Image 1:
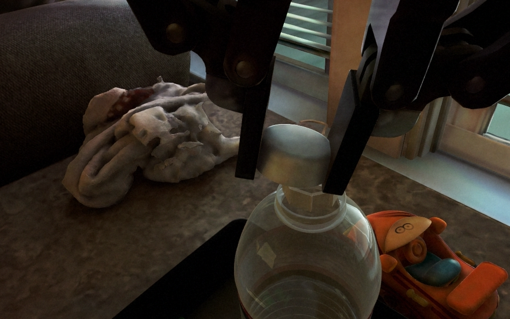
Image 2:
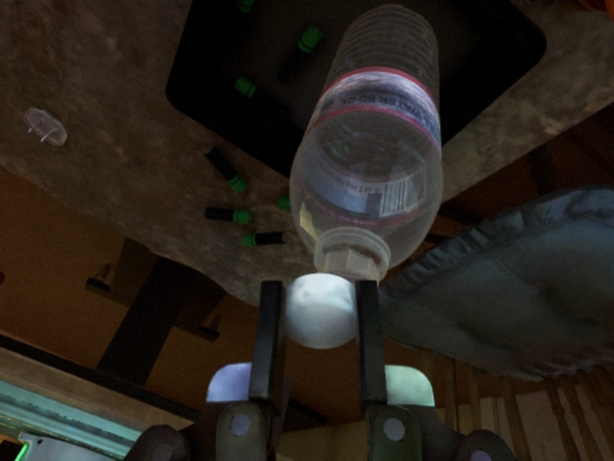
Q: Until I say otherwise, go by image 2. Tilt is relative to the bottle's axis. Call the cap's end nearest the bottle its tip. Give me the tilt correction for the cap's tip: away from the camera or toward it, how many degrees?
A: Toward the camera, 10°

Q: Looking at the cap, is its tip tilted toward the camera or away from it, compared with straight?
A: away

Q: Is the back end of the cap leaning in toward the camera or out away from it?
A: toward

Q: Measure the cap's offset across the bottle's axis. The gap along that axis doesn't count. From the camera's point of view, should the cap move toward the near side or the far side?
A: Toward the near side.

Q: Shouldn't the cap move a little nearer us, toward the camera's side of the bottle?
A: Yes

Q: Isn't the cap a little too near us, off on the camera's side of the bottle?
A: No

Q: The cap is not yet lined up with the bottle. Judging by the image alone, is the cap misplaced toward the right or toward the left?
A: Toward the left

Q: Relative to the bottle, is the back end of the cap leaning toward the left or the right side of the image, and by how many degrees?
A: Toward the right side, 9 degrees
